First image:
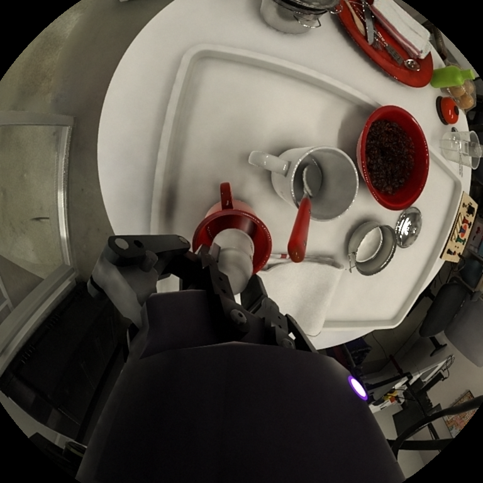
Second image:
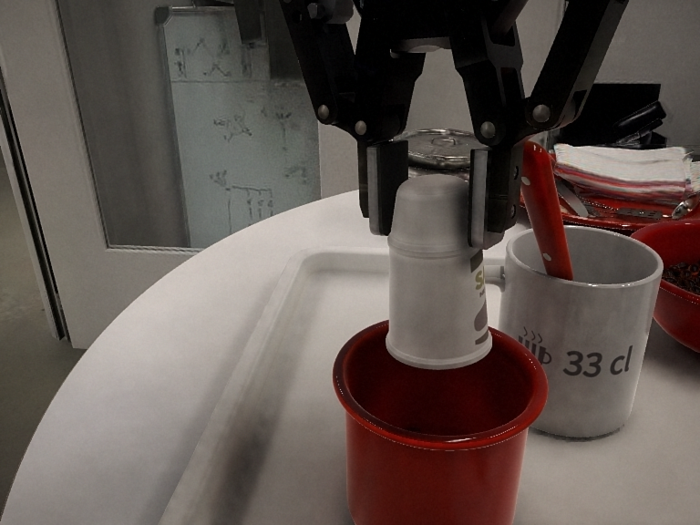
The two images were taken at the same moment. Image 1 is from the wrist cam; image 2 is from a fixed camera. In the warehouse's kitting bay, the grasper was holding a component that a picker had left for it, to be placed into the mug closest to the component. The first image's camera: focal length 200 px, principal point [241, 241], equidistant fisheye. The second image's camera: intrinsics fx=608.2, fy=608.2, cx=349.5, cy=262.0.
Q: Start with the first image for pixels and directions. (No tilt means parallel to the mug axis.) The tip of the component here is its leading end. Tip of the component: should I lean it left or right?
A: Left.
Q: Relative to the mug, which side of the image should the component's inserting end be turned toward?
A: Left
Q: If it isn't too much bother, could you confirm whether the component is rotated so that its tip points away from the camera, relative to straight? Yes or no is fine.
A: Yes
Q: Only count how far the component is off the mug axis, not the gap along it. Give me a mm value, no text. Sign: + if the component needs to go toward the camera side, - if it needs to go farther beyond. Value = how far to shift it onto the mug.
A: -5.4
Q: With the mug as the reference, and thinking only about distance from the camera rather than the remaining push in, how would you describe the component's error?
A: Closer to the camera than the target
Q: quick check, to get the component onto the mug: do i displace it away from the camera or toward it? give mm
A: away from the camera, 5.4 mm
